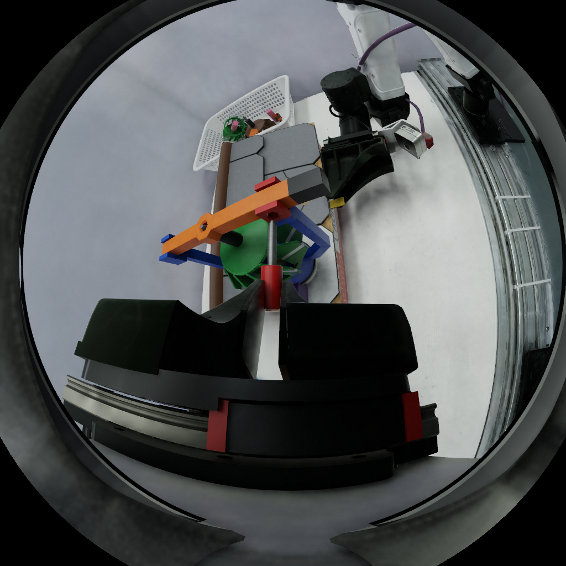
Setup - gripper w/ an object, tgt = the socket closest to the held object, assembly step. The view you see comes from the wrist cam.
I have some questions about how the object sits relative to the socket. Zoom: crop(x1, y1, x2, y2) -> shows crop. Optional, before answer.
crop(210, 190, 310, 290)
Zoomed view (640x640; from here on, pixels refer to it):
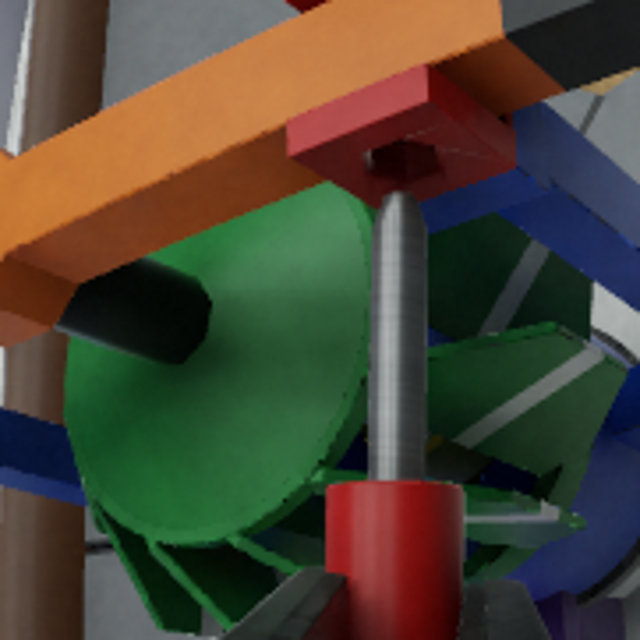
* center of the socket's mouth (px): (403, 162)

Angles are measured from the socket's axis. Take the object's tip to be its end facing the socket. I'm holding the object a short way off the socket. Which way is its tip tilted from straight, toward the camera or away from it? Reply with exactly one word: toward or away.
toward
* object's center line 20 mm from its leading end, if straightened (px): (411, 365)

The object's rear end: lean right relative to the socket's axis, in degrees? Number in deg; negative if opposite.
-4

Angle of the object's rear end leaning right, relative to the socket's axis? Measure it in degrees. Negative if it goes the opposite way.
-4
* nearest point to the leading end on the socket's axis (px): (405, 185)
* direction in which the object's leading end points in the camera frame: [0.01, -1.00, 0.03]
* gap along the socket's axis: 3 mm
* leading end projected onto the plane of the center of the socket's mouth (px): (398, 172)
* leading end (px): (400, 195)

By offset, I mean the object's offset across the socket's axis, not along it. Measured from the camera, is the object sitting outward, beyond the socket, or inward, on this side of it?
Outward

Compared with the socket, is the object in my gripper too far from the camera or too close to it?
It's too far from the camera.
